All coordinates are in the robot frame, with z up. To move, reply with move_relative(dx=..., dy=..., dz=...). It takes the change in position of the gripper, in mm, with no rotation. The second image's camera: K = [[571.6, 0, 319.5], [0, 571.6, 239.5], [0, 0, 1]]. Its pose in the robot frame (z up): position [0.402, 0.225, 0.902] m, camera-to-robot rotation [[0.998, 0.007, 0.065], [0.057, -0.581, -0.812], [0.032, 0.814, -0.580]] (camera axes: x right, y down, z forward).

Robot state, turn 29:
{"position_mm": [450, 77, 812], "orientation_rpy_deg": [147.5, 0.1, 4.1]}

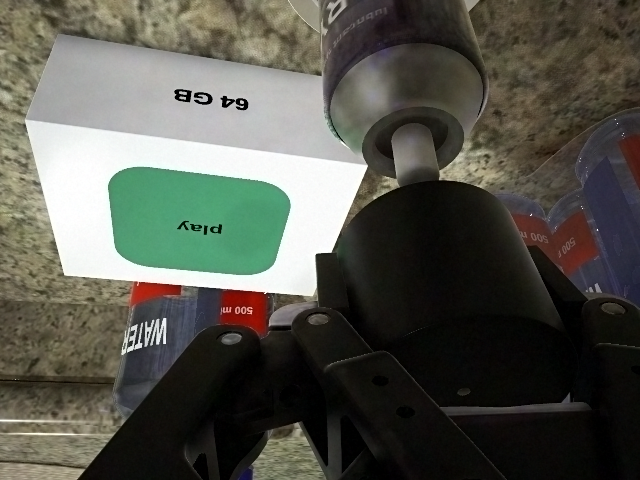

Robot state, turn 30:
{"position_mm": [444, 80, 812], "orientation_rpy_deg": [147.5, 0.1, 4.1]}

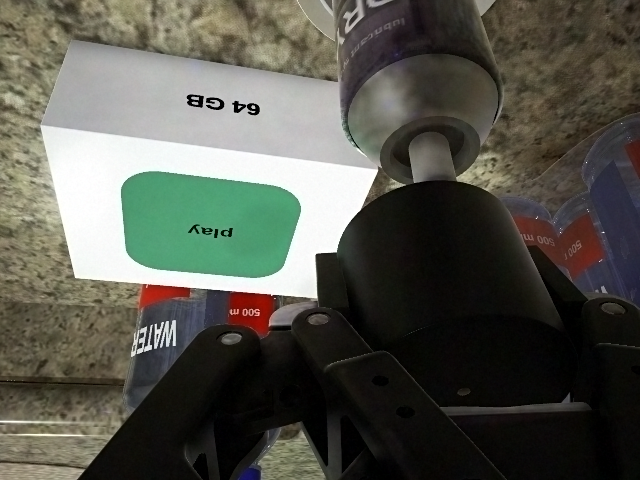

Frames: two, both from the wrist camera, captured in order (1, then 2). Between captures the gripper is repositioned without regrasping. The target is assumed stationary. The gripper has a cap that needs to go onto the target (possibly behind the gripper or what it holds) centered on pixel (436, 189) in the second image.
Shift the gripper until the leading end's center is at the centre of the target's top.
move_relative(dx=3, dy=11, dz=-14)

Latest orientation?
[147.5, 0.1, 4.1]

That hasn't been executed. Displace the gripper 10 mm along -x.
move_relative(dx=-10, dy=0, dz=0)
